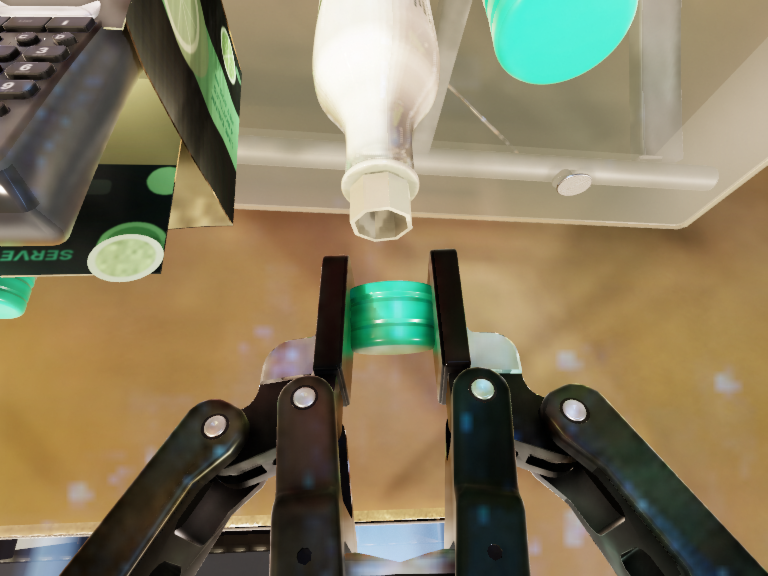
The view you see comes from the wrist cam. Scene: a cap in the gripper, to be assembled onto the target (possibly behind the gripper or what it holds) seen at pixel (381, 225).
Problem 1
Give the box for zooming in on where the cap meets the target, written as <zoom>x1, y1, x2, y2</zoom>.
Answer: <zoom>260, 130, 520, 390</zoom>
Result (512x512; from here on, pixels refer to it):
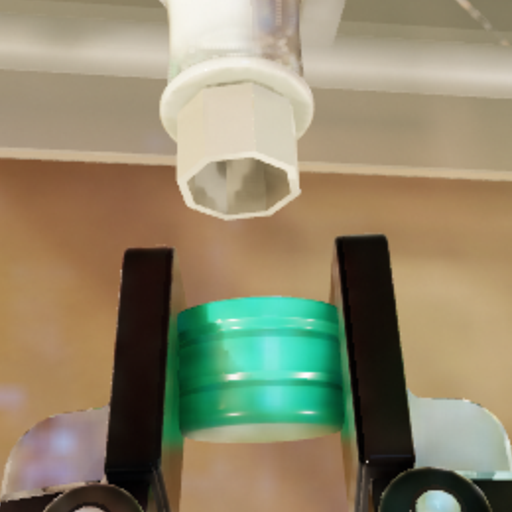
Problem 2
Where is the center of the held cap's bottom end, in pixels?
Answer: (257, 319)
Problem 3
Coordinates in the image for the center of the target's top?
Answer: (238, 187)
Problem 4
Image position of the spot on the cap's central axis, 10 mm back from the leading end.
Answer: (260, 386)
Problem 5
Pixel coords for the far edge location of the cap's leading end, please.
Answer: (257, 338)
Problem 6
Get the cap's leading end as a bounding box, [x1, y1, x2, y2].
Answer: [170, 295, 344, 339]
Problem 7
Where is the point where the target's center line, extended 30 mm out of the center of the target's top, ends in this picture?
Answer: (244, 358)
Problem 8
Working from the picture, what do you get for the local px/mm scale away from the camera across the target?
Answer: 3.4
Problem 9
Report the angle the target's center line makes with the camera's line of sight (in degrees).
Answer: 57
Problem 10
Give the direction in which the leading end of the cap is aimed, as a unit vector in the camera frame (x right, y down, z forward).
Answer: [-0.04, -0.97, 0.26]
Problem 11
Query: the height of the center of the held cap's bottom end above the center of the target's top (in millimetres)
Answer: 25.6
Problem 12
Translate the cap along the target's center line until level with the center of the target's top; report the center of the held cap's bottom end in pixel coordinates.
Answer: (251, 172)
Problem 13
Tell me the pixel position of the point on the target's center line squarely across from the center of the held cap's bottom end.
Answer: (243, 331)
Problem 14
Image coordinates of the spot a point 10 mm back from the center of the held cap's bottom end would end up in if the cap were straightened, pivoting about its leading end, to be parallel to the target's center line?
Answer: (260, 383)
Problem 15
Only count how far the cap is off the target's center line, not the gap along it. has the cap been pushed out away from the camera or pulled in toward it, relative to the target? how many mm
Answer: pulled in toward the camera, 4.3 mm
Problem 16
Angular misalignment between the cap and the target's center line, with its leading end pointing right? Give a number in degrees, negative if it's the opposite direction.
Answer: 0
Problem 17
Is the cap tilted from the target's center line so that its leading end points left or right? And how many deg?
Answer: 0°
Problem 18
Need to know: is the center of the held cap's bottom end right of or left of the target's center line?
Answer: Right
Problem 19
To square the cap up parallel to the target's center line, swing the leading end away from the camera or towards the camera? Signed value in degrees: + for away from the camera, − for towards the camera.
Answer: 10
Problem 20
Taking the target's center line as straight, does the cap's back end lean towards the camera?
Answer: No
